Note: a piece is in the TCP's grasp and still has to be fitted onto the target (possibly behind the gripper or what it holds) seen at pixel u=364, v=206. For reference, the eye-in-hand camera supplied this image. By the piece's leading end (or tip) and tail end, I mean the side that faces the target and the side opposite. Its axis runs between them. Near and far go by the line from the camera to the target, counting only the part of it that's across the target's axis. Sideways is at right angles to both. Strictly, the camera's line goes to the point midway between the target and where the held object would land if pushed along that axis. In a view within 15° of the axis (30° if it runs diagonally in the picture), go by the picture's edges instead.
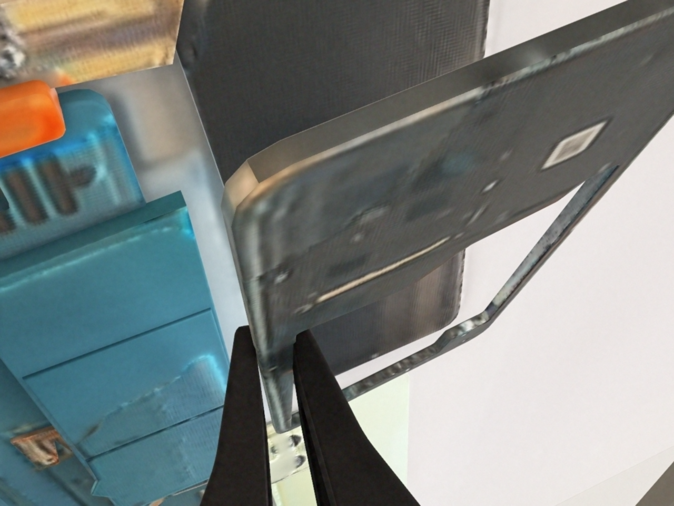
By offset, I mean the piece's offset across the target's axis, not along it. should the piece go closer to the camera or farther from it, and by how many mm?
farther from the camera, 2.9 mm

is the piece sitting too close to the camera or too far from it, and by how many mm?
too close to the camera, 2.9 mm

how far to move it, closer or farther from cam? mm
farther, 2.9 mm

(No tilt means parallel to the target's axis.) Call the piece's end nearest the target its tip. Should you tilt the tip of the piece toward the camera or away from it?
away

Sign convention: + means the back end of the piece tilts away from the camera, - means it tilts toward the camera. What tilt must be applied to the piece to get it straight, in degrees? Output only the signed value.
-18
